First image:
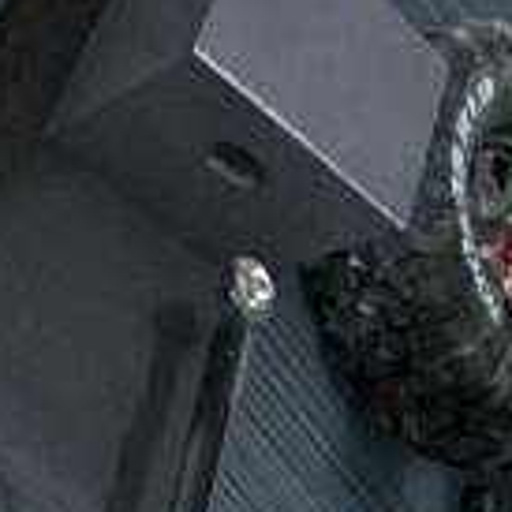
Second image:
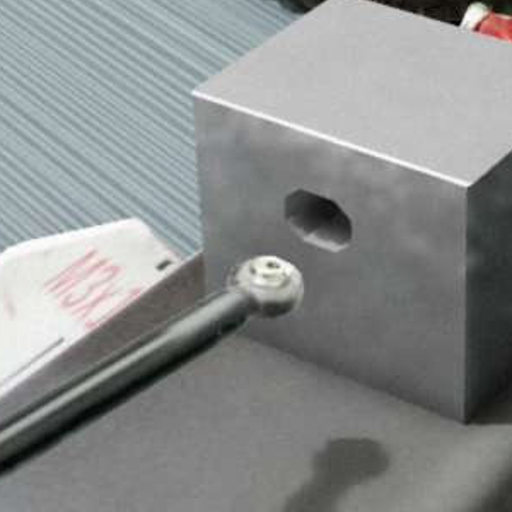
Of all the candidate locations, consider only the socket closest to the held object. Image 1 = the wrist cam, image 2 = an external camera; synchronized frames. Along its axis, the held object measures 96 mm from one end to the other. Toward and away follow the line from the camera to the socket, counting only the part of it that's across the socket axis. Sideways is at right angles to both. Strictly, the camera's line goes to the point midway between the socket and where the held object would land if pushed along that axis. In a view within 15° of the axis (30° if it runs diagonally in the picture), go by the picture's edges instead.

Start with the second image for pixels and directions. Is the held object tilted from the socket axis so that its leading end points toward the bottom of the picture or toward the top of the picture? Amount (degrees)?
5° down
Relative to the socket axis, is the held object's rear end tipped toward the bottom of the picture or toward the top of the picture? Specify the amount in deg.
5° up
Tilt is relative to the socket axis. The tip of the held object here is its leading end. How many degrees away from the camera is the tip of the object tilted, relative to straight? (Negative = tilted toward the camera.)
6°
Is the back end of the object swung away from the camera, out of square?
No
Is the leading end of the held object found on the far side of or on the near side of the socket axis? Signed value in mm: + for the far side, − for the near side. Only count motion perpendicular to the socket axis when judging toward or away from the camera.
-6.2
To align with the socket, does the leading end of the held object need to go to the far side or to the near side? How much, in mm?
6.2 mm to the far side
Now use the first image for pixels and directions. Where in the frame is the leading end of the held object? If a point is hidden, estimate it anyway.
(248, 266)
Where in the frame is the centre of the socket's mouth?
(237, 165)
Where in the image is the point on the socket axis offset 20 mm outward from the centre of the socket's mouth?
(198, 270)
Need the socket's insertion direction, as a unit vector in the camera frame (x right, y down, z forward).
[0.29, -0.87, 0.39]
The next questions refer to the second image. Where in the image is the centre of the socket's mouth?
(317, 220)
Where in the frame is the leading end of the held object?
(287, 274)
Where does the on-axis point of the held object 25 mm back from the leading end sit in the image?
(167, 349)
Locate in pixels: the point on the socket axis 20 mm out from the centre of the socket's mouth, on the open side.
(230, 290)
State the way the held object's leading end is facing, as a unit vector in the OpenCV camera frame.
[0.55, -0.30, 0.78]
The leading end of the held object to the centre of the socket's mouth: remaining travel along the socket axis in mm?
15.8 mm
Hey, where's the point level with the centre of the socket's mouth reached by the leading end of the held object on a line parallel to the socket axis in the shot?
(355, 218)
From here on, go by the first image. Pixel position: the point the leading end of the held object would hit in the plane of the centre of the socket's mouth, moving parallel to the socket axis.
(276, 184)
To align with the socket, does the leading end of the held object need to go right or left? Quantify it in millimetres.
6.8 mm left
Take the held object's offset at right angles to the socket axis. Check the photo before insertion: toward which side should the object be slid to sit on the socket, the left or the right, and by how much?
The left, 6.8 mm
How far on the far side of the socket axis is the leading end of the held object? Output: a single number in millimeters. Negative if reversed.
1.2
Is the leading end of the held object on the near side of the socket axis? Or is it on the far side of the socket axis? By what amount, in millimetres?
1.2 mm to the far side
